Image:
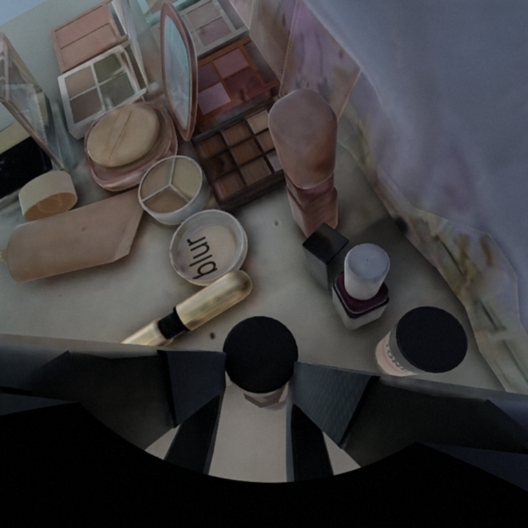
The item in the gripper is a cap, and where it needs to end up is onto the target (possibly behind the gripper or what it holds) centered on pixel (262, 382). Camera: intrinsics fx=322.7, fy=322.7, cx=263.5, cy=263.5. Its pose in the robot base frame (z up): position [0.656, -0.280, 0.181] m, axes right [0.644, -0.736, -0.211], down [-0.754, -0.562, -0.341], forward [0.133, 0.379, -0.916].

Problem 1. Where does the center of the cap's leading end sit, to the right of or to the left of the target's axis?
Right

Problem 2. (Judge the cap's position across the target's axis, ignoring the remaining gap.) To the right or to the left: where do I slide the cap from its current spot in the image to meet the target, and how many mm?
To the left, 0.9 mm

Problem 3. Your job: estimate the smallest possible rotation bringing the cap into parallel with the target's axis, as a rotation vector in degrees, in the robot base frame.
[-8, -13, 0]

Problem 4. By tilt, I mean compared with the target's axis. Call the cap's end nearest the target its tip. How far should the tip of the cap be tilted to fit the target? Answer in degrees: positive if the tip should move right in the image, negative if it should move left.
+15°

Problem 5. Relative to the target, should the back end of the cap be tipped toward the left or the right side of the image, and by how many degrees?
Toward the left side, 15 degrees

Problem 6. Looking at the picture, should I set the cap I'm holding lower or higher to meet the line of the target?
lower

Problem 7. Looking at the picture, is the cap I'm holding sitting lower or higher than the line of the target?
higher

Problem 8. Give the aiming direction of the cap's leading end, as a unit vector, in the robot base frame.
[-0.23, 0.13, -0.96]

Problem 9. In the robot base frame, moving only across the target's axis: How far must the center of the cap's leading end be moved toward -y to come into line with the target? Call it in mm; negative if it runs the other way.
3.2

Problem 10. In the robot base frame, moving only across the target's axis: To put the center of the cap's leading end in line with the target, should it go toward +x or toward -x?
-x

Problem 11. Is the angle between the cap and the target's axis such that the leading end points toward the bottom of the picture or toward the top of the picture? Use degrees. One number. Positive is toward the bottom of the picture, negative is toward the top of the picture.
5

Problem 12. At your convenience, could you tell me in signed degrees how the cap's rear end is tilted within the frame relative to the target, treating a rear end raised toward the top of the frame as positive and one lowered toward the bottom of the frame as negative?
+5°
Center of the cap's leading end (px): x=258, y=362
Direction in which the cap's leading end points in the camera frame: [-0.04, 0.43, 0.90]

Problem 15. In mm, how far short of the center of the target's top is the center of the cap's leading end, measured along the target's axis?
Hard to tell from nearly end-on: roughly 6 to 18 mm. A look from the side would help.
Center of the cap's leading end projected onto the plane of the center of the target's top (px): x=265, y=363
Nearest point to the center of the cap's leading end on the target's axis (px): x=255, y=382
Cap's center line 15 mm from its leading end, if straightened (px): x=245, y=358
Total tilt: 15 degrees
